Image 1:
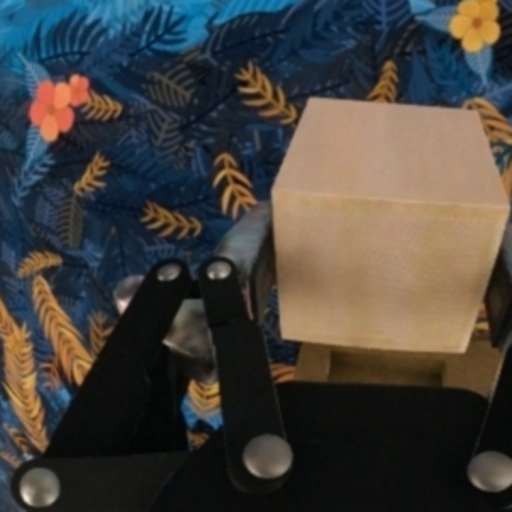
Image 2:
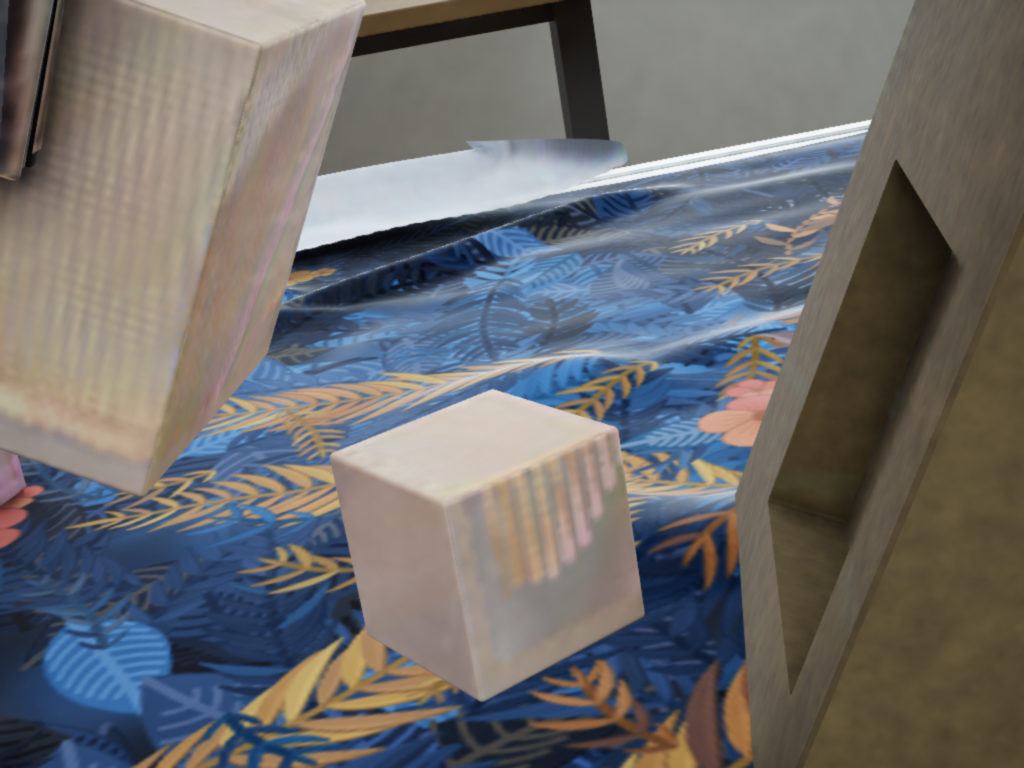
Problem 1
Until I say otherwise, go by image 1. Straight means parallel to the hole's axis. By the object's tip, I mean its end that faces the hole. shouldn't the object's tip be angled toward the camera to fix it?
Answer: yes
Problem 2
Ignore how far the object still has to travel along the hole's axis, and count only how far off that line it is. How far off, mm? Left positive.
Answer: 9.9 mm
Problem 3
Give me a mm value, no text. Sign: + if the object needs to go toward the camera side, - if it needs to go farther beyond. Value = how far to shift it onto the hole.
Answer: -4.2
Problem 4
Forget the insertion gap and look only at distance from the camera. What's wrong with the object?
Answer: Too close to the camera.
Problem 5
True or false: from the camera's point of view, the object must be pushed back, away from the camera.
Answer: True
